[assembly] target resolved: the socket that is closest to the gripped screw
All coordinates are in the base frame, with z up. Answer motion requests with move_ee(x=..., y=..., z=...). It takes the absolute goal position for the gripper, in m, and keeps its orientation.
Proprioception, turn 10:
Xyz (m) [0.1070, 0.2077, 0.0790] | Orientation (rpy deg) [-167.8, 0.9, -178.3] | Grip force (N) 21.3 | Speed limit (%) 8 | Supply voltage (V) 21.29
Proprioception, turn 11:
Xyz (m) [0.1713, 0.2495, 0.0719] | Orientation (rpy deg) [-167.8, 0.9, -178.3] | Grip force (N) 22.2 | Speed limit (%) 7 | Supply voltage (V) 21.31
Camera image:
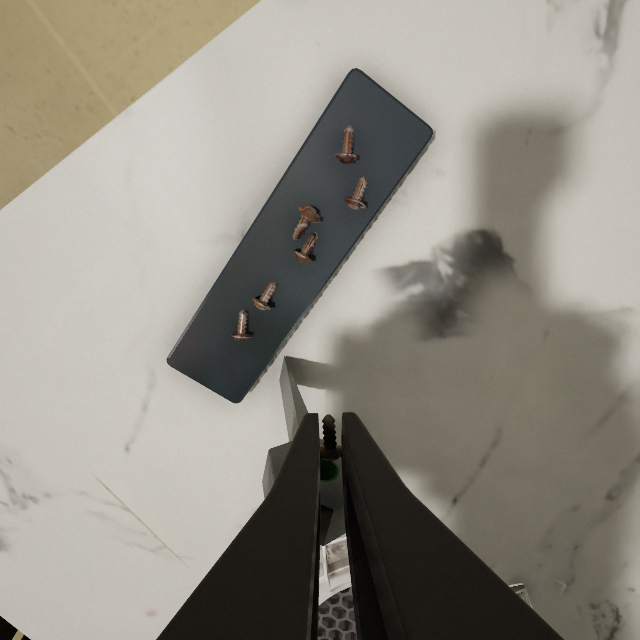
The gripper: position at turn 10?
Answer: [0.1070, 0.2077, 0.0790]
